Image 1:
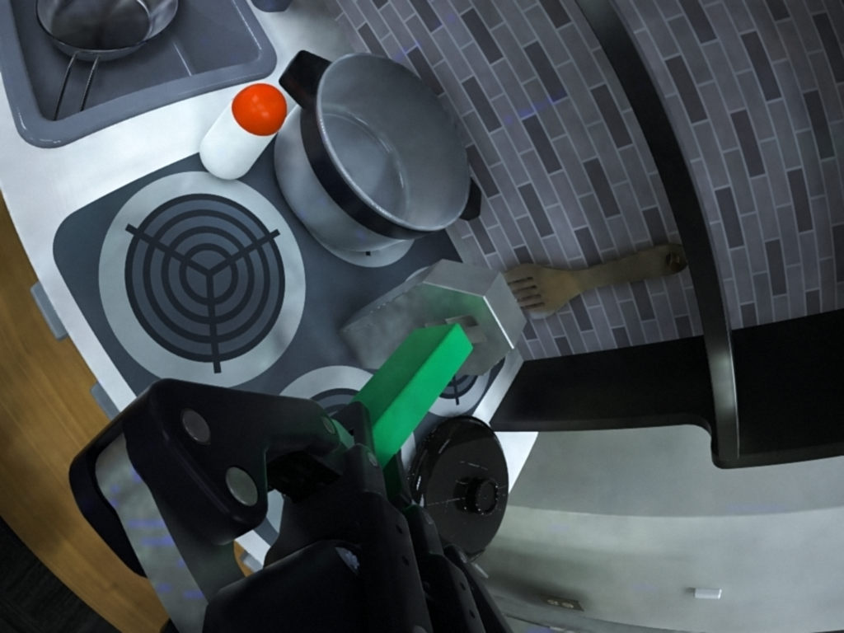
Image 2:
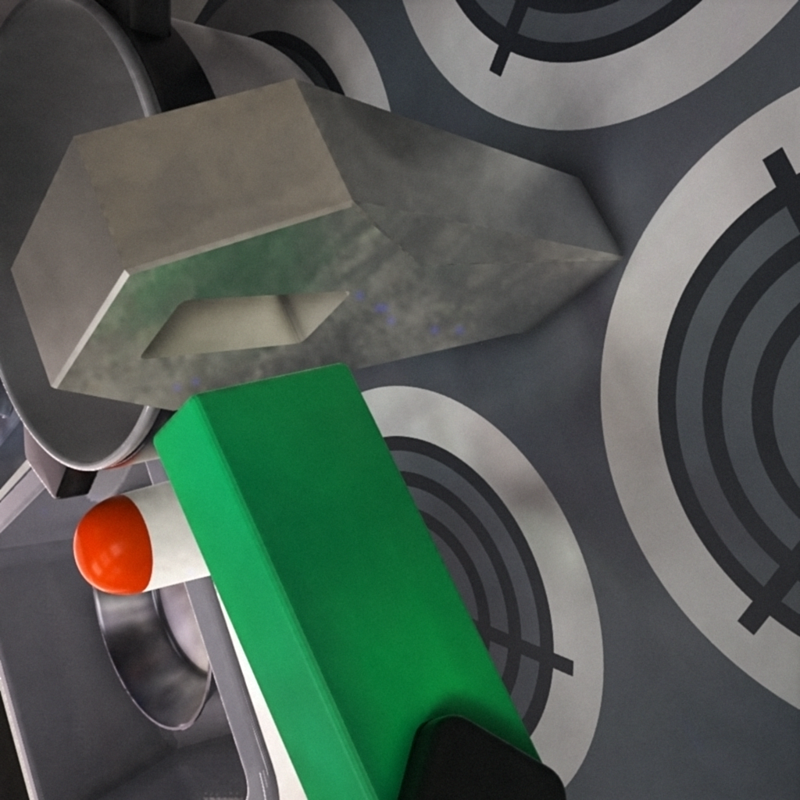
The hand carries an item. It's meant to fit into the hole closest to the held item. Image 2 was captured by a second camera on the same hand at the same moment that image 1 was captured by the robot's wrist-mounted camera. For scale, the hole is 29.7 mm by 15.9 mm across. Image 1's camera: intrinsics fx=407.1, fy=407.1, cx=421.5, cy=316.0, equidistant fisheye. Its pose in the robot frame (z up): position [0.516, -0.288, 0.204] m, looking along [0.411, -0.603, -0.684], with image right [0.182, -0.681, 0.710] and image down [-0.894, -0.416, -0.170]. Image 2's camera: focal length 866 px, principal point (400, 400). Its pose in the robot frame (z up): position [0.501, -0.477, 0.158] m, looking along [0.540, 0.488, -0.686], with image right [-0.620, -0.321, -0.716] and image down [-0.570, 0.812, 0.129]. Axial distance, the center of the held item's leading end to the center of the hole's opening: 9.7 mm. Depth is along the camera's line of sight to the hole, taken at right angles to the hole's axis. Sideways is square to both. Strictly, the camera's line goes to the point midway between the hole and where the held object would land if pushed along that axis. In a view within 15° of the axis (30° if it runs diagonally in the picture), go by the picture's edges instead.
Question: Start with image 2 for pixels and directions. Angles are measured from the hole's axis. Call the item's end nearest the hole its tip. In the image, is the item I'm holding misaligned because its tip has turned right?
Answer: No

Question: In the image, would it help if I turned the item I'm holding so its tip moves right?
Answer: Yes

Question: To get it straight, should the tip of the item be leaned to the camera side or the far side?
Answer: Lean it 3° to the far side.

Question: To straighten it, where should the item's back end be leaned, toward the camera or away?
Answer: It should be leaned toward the camera.

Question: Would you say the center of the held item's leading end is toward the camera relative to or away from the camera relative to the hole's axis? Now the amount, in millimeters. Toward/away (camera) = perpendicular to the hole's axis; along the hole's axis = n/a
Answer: 2.7 mm away

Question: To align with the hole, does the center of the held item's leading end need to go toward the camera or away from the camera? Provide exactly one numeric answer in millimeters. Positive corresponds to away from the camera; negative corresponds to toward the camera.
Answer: -2.7

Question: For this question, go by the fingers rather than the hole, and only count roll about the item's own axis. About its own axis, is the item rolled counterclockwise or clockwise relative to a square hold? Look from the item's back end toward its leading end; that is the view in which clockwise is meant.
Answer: Clockwise

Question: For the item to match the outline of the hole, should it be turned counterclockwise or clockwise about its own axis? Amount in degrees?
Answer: 0°

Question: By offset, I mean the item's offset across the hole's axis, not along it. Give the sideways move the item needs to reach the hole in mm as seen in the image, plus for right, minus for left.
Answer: +3.8 mm
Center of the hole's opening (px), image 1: (454, 332)
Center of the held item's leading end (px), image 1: (443, 337)
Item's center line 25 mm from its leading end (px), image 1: (412, 375)
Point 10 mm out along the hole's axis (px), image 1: (445, 346)
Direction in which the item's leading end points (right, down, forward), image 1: [0.53, -0.60, 0.60]
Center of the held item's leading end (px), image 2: (251, 396)
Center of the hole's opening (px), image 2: (249, 324)
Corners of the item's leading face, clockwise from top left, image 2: (189, 391), (348, 358), (300, 400), (147, 437)
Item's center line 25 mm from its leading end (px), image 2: (322, 550)
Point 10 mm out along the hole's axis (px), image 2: (274, 382)
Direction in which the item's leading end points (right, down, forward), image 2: [-0.44, -0.88, 0.19]
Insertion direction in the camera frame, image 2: [-0.40, -0.88, 0.26]
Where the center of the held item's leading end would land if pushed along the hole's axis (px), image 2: (228, 339)
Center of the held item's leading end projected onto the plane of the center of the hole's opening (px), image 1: (452, 324)

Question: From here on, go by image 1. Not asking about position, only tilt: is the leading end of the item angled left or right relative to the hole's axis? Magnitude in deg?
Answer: 3° right

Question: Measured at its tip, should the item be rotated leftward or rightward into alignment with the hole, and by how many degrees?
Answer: Leftward, 3°

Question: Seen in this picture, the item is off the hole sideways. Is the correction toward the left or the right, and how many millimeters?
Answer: Toward the right, 3.0 mm

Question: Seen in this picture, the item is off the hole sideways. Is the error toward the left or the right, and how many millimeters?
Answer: Toward the left, 3.0 mm
